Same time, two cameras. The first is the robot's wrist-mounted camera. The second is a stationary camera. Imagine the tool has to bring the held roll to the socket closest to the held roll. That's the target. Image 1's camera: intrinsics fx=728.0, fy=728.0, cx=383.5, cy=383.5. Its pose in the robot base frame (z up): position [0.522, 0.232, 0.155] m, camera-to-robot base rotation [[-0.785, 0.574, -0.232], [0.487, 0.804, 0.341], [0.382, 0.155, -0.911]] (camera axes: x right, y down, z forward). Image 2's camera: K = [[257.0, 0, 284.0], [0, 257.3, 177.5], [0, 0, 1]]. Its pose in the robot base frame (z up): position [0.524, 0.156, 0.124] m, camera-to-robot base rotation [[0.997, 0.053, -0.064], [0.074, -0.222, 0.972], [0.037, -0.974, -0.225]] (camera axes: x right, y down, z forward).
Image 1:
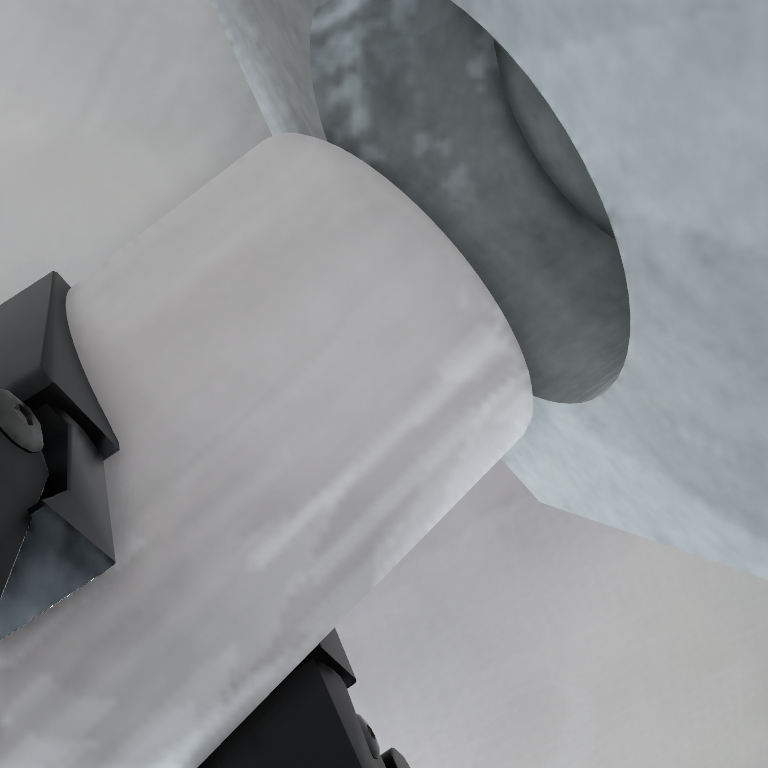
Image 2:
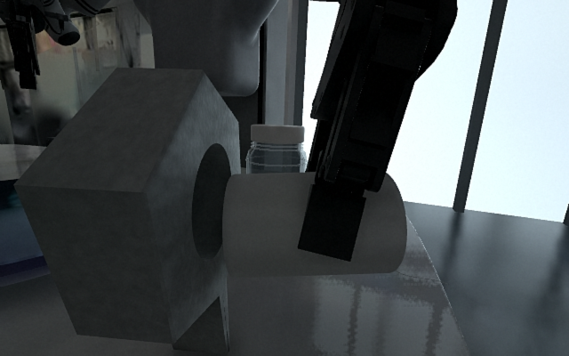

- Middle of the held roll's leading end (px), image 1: (393, 293)
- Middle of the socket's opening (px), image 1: (448, 214)
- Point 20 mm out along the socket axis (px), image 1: (268, 336)
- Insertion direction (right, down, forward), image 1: [0.78, -0.57, 0.23]
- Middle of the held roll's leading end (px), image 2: (232, 224)
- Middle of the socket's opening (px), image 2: (216, 200)
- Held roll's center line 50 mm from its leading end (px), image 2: (355, 220)
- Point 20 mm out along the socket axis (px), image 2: (269, 204)
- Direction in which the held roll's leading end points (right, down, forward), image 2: [-1.00, 0.03, -0.02]
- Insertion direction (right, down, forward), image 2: [-1.00, -0.05, 0.06]
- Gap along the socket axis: 4 mm
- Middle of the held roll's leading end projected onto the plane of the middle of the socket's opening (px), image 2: (221, 223)
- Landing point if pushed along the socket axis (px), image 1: (425, 271)
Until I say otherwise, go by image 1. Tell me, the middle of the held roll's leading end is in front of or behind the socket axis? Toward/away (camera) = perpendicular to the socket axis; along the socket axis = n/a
Behind
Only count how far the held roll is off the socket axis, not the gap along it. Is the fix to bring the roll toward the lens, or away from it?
Toward the lens, 13 mm.
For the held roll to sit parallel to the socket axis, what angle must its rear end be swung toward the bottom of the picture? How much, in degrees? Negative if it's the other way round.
-6
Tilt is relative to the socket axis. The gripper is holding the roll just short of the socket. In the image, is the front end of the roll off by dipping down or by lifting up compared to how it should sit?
up
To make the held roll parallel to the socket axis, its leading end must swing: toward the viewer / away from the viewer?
Toward
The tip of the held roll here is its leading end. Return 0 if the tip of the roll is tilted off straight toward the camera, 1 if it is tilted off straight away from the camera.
1
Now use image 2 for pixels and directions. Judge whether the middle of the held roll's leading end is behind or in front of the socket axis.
Behind
